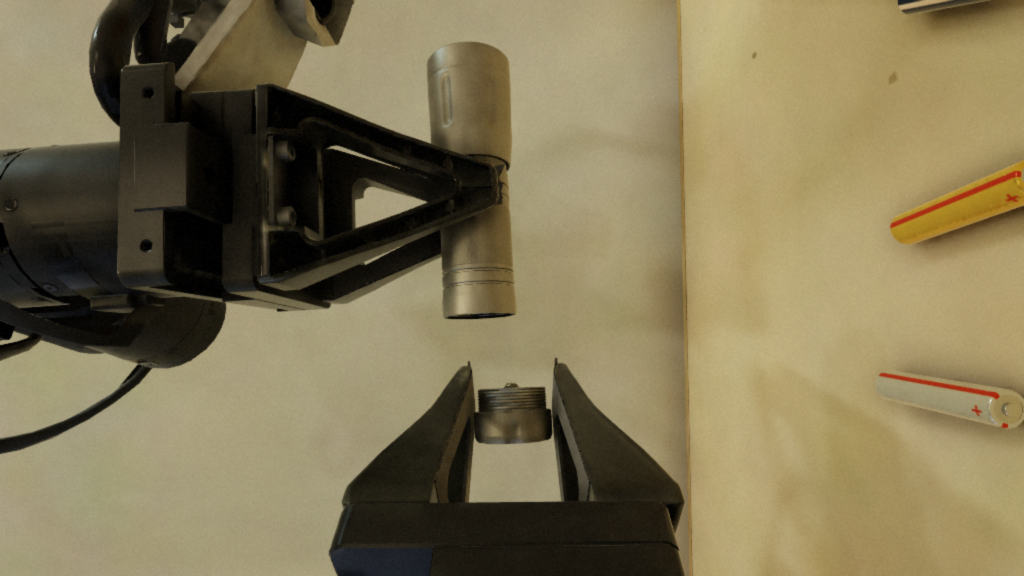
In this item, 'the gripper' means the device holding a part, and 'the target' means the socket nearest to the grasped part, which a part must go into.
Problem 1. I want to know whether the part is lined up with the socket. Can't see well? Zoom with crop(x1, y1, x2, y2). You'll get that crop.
crop(420, 290, 610, 480)
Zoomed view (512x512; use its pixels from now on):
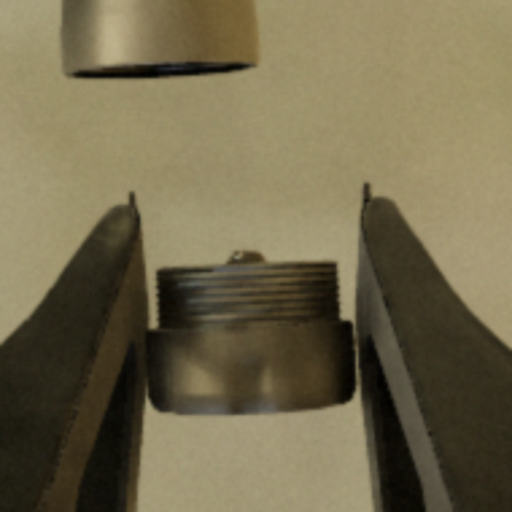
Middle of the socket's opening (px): (162,70)
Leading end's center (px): (246,249)
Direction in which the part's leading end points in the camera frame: [-0.04, -0.98, 0.21]
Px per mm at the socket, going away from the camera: 0.6
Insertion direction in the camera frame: [-0.05, -0.99, 0.13]
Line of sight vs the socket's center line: 86°
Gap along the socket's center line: 24 mm
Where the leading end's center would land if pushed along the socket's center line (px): (236,64)
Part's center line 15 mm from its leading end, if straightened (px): (252,368)
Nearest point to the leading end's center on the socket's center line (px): (170,252)
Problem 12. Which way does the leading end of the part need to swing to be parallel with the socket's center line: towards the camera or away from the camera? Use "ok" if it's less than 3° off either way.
Towards
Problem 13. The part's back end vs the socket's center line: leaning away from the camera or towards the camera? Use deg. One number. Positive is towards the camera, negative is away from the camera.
5
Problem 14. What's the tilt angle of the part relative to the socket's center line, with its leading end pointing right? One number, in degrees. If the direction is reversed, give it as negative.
1
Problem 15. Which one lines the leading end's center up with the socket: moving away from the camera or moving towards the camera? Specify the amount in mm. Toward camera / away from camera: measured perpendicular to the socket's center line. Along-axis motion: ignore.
Unclear from this view: somewhere between 12 mm towards and 7 mm away. A closer look or another angle would help.
